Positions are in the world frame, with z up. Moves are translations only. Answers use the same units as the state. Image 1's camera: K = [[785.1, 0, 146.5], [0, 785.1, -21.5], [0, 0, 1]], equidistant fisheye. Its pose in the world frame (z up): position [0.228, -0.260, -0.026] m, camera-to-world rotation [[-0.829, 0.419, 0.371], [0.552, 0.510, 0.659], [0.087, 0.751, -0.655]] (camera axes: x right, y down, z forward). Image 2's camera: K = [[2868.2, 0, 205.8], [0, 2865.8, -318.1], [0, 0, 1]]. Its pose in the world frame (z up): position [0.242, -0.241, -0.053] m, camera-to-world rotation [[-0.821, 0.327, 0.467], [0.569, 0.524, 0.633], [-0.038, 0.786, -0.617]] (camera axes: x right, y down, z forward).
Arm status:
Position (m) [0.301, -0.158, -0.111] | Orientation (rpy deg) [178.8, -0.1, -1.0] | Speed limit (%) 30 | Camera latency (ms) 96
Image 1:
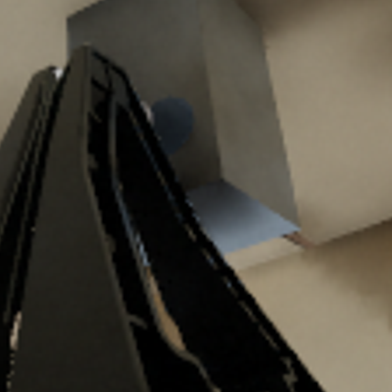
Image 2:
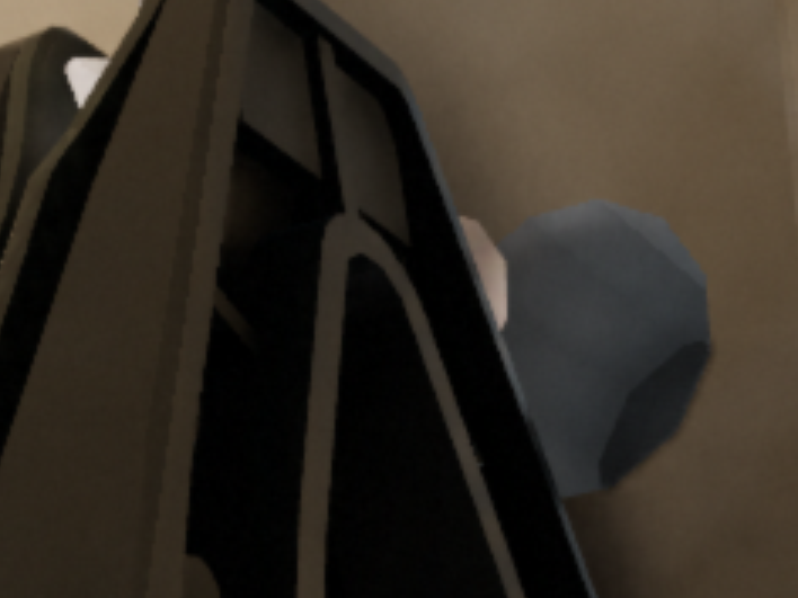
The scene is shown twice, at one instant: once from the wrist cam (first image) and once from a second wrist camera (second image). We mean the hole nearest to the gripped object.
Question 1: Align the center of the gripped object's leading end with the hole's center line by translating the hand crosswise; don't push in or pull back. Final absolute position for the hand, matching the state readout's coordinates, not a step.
[0.296, -0.158, -0.111]
